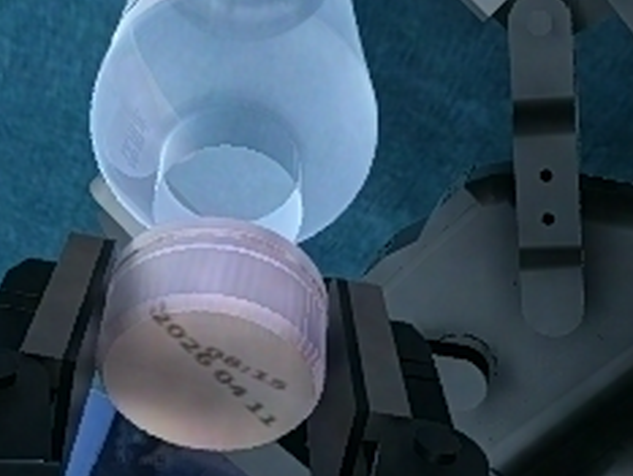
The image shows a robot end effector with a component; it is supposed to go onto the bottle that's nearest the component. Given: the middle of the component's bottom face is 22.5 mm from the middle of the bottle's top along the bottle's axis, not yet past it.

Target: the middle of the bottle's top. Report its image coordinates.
[227, 211]
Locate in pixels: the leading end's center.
[217, 297]
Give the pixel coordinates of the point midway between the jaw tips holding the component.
[212, 334]
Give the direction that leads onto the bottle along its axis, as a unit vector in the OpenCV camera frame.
[0.06, -0.48, 0.87]
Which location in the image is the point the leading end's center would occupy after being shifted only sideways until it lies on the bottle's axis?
[219, 288]
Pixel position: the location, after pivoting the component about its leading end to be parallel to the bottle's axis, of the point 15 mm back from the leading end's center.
[211, 360]
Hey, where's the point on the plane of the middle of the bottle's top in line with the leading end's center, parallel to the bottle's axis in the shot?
[225, 220]
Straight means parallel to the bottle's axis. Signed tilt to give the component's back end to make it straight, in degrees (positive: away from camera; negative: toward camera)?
-11°
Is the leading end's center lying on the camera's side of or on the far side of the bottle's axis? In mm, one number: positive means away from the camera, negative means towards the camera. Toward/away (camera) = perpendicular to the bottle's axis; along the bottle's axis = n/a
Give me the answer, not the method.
+1.7
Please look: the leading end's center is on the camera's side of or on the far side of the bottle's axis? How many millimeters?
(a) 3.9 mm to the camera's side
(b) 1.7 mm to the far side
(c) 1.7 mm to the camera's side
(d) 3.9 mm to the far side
b
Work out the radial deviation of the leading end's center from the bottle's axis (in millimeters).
1.7 mm
